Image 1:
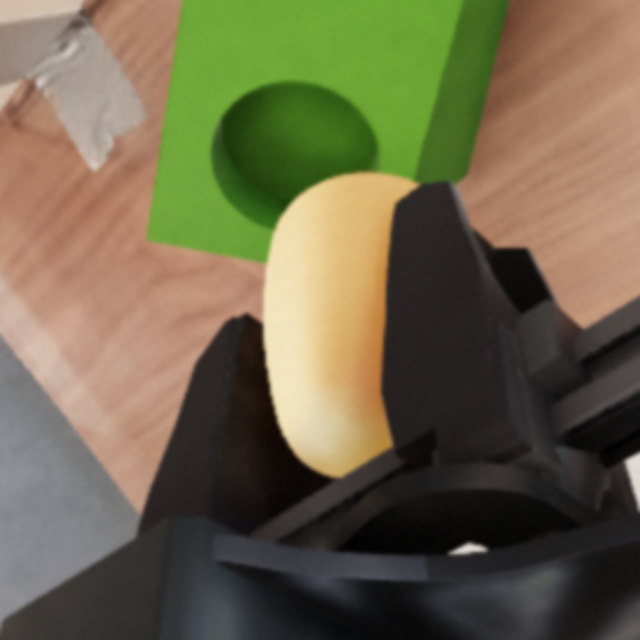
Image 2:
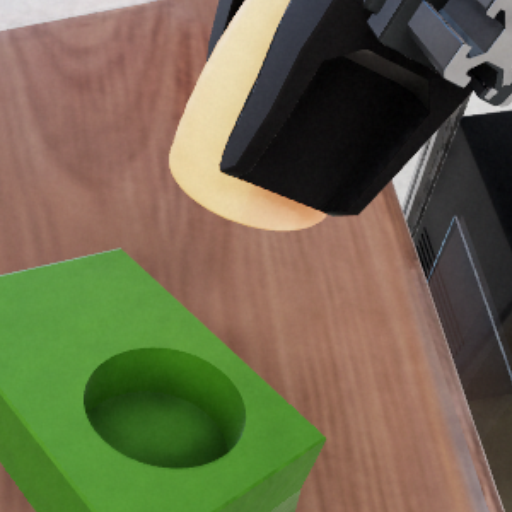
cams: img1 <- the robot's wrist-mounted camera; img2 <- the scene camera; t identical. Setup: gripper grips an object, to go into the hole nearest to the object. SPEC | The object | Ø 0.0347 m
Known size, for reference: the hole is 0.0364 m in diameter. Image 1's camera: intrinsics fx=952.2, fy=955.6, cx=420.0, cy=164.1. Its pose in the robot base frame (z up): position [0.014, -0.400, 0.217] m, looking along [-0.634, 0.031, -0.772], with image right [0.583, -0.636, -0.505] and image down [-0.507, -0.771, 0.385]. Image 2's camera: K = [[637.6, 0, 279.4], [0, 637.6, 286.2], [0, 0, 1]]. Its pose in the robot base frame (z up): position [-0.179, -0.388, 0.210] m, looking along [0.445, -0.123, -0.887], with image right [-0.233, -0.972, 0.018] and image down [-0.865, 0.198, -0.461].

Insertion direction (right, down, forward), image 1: [-0.04, -0.43, 0.90]
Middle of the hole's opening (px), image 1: (295, 159)
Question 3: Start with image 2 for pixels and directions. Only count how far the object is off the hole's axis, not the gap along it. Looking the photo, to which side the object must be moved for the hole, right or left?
Left
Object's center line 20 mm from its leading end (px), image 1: (361, 335)
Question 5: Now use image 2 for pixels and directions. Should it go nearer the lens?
Yes
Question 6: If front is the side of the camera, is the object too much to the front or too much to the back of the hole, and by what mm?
Too much to the back, 17.6 mm.
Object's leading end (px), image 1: (375, 260)
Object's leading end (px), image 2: (251, 180)
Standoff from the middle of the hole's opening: 49.7 mm
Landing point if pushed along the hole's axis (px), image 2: (195, 356)
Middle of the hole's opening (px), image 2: (167, 402)
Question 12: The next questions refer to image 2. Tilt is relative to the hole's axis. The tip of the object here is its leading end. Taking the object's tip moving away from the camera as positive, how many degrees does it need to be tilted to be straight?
-7°
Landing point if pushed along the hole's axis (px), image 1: (375, 139)
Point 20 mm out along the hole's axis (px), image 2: (187, 335)
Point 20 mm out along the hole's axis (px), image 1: (288, 203)
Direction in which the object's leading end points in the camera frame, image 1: [0.06, -0.48, 0.88]
